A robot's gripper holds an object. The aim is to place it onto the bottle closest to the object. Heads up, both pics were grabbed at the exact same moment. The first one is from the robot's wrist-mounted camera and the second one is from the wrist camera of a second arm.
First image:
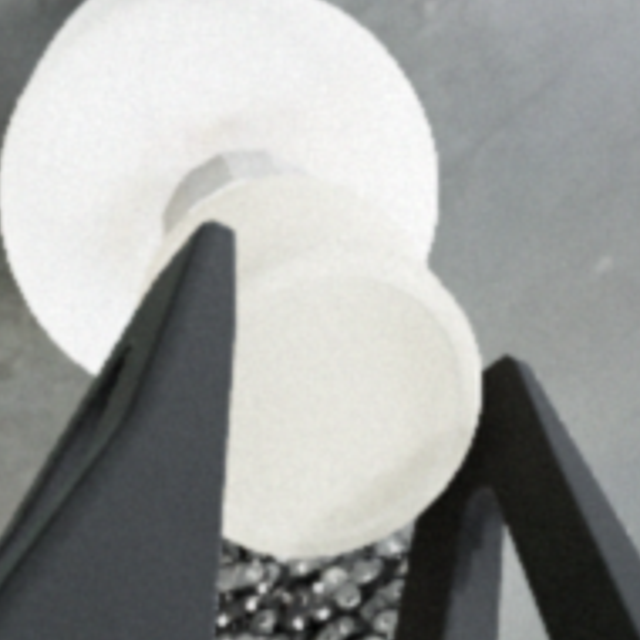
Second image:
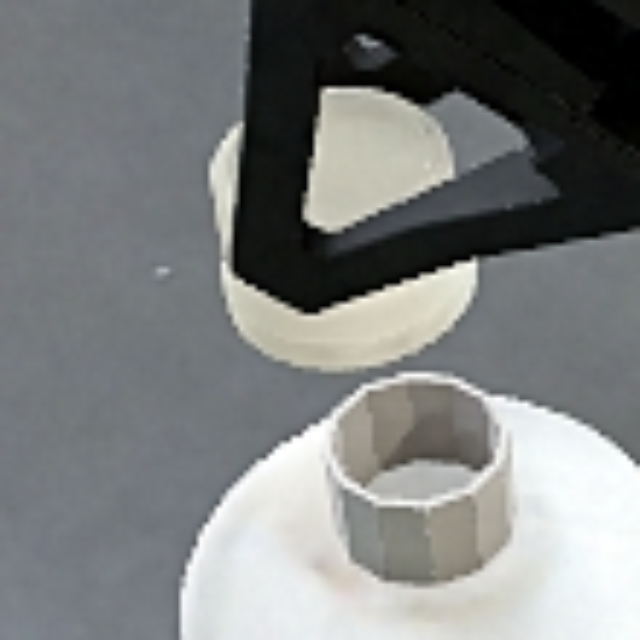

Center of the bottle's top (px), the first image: (259, 266)
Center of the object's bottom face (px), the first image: (285, 320)
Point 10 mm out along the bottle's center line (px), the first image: (267, 288)
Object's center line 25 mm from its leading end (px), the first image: (327, 410)
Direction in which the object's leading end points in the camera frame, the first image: [-0.25, -0.18, 0.95]
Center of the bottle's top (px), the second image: (415, 439)
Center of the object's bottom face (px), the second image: (353, 285)
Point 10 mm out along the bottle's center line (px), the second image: (410, 398)
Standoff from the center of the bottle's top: 39.9 mm
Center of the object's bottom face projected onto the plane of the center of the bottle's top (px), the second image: (378, 459)
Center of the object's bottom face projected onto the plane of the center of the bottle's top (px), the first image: (248, 226)
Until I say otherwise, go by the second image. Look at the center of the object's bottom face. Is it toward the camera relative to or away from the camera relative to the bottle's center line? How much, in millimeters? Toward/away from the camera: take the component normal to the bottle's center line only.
Toward, 3.7 mm
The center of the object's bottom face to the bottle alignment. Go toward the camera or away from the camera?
Away
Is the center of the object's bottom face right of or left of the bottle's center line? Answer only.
Left
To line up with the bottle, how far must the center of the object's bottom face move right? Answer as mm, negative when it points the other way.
6.8
